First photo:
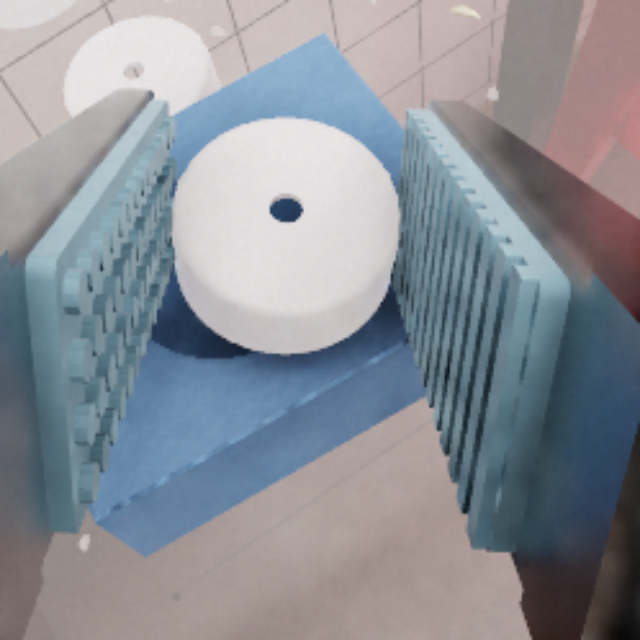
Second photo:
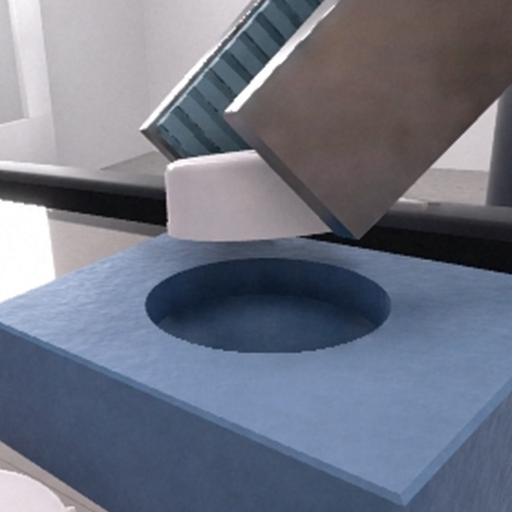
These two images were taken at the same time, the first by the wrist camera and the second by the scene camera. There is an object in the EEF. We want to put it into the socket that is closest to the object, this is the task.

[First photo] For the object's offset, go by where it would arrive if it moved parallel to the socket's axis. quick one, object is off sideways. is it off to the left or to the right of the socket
to the right
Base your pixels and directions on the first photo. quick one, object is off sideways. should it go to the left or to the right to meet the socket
to the left
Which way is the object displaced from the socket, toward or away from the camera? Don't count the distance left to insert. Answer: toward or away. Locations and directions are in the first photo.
toward
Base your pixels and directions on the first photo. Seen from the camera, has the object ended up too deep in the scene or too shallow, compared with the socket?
Too shallow
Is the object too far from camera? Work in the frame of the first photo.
No
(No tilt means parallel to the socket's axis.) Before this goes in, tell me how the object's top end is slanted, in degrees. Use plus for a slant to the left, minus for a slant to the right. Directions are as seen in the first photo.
-9°
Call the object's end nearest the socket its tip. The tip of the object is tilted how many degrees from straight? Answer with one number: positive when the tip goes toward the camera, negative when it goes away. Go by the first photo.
-5°
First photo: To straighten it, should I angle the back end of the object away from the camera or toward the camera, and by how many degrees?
Away from the camera, 5 degrees
